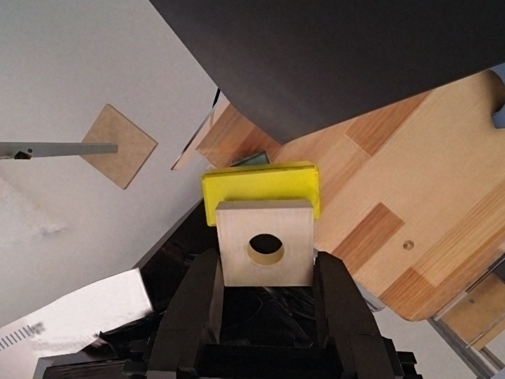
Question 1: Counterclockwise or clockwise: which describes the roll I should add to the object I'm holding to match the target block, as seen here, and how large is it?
Counterclockwise, 2.1°.
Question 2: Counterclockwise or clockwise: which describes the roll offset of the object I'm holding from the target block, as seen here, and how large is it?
Clockwise, 2.1°.
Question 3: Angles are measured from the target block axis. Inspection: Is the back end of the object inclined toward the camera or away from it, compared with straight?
The back end is inclined 9.4° away from the camera.
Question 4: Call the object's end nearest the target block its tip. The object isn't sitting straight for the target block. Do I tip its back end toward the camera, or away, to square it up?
Toward
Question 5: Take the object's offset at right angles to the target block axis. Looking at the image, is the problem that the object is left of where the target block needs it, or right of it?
It's right of it.
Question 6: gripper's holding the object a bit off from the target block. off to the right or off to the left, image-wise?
to the right
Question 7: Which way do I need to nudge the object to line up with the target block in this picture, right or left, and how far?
Left, 4.2 mm
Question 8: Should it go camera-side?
Yes.
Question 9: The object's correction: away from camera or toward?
Toward the camera.
